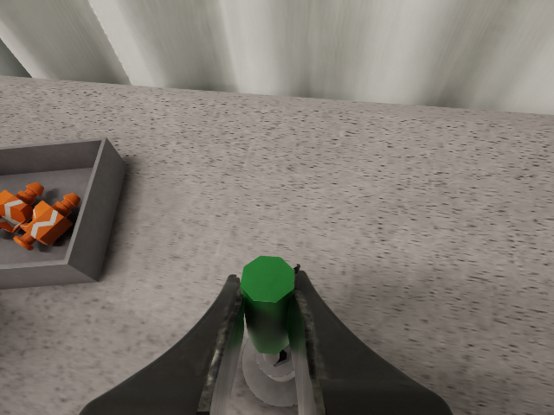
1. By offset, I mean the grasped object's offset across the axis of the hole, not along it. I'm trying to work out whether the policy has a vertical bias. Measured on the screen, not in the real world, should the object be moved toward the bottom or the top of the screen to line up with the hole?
Top
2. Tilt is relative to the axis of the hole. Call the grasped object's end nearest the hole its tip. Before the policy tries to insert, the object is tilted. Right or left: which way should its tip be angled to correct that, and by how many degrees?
Right, 4 degrees
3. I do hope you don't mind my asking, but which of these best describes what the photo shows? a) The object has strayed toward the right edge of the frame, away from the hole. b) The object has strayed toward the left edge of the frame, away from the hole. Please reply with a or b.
b
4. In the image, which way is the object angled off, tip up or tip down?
Tip down
